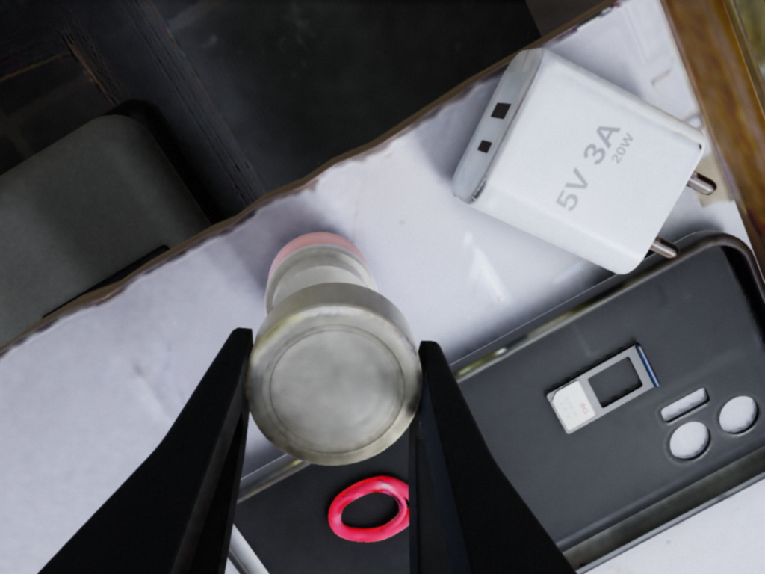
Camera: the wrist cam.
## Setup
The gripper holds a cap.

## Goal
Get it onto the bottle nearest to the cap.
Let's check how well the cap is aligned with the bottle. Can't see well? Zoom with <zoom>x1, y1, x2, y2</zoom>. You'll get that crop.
<zoom>200, 210, 530, 540</zoom>
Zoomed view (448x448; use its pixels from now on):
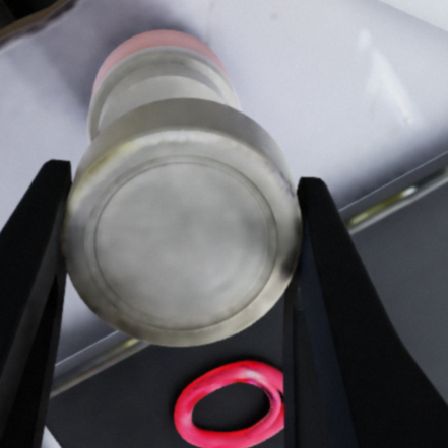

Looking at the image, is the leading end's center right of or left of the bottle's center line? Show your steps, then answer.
Leading end at (183, 204), bottle at (168, 145)
Gap along the axis ≈ 28.8 mm
Pushed straight on, it lands at (176, 140)
Its miss has a component of 8.8 px right
Scale that way ≈ 5.93 px/mm
Offset = 8.8 / 5.93 = 1.5 mm
Final answer: right

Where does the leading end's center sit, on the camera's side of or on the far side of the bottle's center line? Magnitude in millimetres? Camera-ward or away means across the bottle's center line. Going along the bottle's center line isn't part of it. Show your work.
Leading end at (183, 204), bottle at (168, 145)
Gap along the axis ≈ 28.8 mm
Pushed straight on, it lands at (176, 140)
Its miss has a component of 4.8 px towards the camera
Scale that way ≈ 5.6 px/mm
Offset = 4.8 / 5.6 = 0.9 mm
Final answer: 0.9 mm to the camera's side

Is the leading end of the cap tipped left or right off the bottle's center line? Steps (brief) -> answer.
Leading end at (183, 204)
10 mm back along its center line: (181, 238)
If it were straight, that would be at (186, 232)
The difference has a component of 5.7 px left
At about 7.69 px/mm, that's 5.7 / 7.69 = 0.7 mm
Its rear end leans asin(0.7 / 10) = 4° that way, so its leading end points right
Final answer: right

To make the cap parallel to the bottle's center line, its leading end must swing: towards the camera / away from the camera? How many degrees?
4 degrees away

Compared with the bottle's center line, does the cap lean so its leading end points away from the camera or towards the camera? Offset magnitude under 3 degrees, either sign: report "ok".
towards
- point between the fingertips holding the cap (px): (184, 192)
